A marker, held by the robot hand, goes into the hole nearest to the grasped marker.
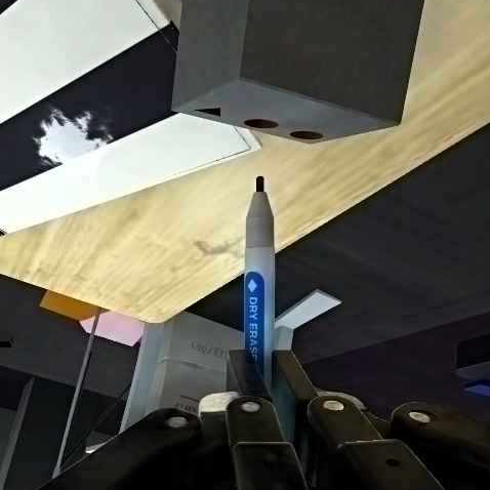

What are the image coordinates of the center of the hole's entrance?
[261, 124]

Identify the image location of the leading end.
[260, 176]

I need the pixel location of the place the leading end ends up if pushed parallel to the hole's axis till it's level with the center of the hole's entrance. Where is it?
[267, 122]

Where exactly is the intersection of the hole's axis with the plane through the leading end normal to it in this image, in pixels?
[253, 176]

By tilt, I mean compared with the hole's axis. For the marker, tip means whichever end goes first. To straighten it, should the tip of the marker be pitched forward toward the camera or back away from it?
The tip should be pitched forward toward the camera.

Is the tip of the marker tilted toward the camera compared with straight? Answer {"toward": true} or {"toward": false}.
{"toward": false}

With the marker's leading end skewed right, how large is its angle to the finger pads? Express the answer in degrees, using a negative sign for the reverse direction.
0

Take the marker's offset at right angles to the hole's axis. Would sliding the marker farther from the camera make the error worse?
No

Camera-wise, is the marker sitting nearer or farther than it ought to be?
nearer

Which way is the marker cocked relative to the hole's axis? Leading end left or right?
Left
